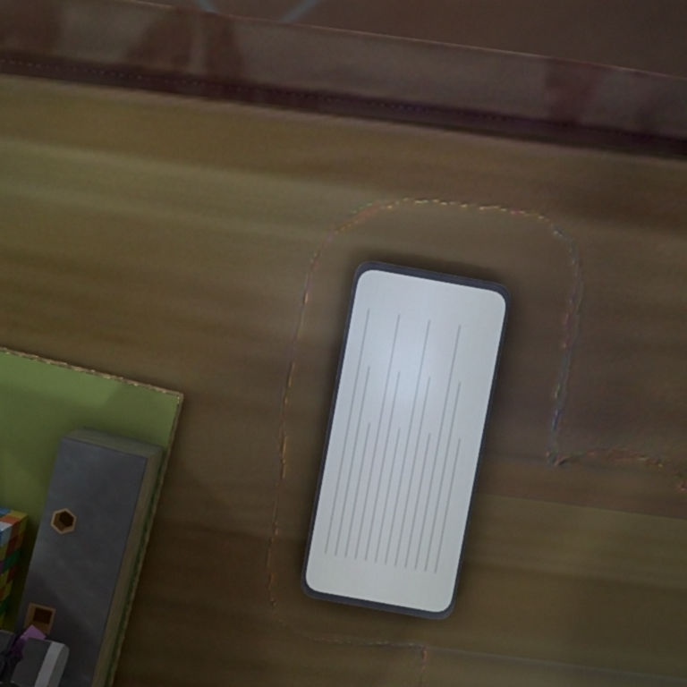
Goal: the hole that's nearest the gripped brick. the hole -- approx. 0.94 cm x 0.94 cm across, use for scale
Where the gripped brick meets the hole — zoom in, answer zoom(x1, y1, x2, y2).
zoom(10, 570, 110, 670)
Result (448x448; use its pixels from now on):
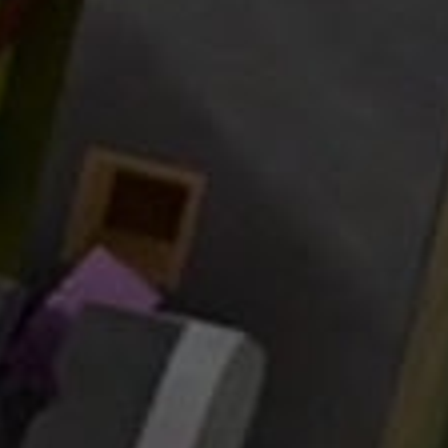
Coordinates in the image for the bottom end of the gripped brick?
(104, 301)
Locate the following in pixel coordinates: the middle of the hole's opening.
(132, 218)
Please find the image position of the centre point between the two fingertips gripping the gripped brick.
(73, 286)
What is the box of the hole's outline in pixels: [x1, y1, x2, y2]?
[73, 160, 190, 276]
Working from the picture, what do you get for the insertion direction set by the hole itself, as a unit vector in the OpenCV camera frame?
[0.00, -0.04, 1.00]
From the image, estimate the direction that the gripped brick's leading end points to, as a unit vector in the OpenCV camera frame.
[-0.01, -0.05, 1.00]
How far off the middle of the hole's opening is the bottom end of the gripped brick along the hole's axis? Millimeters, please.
13.7 mm
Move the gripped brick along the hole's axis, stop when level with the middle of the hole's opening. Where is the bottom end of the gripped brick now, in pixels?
(160, 243)
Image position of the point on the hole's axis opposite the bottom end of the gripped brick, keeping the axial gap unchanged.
(75, 275)
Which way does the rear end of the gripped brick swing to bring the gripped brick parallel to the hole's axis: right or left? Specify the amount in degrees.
left, 1°
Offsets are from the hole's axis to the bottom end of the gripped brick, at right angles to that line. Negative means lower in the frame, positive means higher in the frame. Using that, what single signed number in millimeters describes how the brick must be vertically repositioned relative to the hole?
+2.5 mm
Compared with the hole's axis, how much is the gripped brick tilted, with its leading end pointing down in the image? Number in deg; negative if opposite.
-1
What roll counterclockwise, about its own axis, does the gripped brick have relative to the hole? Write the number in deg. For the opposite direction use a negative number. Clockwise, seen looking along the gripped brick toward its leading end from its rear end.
-27
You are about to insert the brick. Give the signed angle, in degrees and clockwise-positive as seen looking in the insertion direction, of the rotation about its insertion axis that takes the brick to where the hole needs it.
-27°
